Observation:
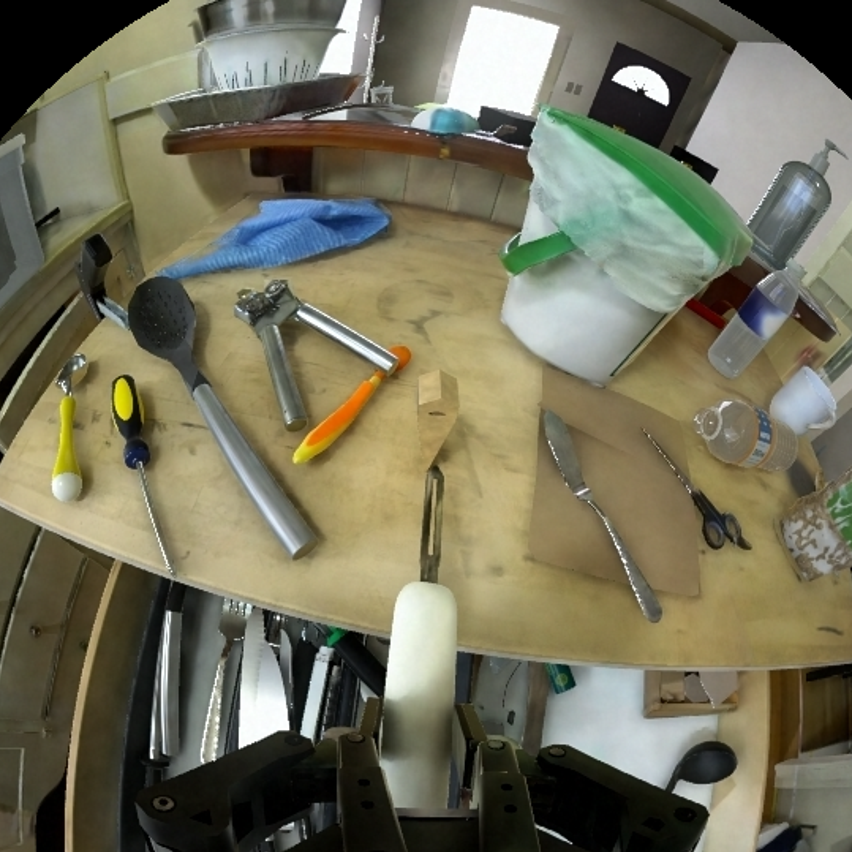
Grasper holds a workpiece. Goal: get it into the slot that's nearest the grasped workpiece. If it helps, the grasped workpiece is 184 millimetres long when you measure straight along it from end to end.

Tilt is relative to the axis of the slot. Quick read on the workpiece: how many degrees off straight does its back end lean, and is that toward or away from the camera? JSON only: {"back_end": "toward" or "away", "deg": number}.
{"back_end": "toward", "deg": 4.6}
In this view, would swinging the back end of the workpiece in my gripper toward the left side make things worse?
Yes
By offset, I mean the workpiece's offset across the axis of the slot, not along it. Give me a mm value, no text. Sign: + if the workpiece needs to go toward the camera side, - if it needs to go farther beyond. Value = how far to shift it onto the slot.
5
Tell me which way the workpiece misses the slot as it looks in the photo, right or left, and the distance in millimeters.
Left, 2 millimeters
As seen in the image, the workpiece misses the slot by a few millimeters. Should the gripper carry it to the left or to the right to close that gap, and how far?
To the right, 2 mm
